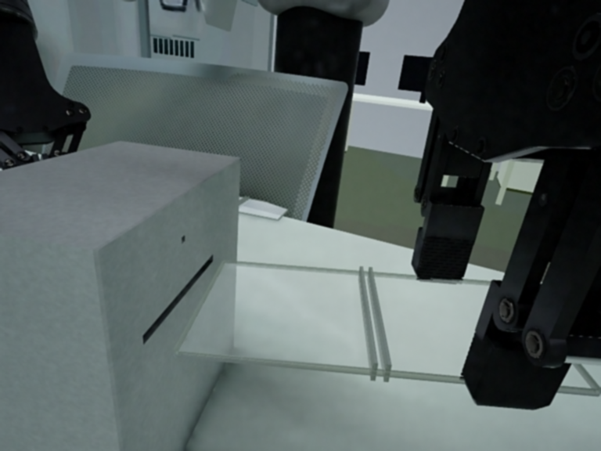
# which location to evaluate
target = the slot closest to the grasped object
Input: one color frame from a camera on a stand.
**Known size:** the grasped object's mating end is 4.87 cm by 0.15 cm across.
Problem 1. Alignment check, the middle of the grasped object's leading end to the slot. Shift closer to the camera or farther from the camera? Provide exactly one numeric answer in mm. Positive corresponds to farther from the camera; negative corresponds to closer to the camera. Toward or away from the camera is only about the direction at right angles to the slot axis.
3.2

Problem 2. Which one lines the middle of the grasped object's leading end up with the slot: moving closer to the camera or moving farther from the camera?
farther

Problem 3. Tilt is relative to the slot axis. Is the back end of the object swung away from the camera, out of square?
Yes

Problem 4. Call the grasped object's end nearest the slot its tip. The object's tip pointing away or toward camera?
toward

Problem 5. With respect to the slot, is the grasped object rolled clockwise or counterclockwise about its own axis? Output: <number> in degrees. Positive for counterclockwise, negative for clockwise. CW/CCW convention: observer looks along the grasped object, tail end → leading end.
2

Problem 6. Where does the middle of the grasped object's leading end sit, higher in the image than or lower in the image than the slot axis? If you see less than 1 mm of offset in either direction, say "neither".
lower

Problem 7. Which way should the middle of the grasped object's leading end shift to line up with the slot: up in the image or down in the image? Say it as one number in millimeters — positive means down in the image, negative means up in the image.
-1.7

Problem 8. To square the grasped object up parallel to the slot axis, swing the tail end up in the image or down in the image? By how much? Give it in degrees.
down, 5 degrees

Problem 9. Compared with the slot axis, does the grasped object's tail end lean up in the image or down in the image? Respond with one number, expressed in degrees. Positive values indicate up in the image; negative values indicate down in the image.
5

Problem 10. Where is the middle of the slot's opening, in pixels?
(184, 291)

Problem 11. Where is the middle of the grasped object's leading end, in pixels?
(202, 299)

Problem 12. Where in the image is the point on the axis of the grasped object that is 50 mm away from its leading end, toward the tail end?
(357, 312)

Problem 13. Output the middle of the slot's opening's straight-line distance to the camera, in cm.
12.9 cm

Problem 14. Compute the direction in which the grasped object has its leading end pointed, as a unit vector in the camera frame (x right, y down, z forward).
[-1.00, -0.07, 0.05]

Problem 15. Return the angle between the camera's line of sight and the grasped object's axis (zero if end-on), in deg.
73 degrees

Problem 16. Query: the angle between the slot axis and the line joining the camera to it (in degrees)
68 degrees

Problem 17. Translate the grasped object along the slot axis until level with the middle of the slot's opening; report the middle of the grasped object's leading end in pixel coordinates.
(179, 295)
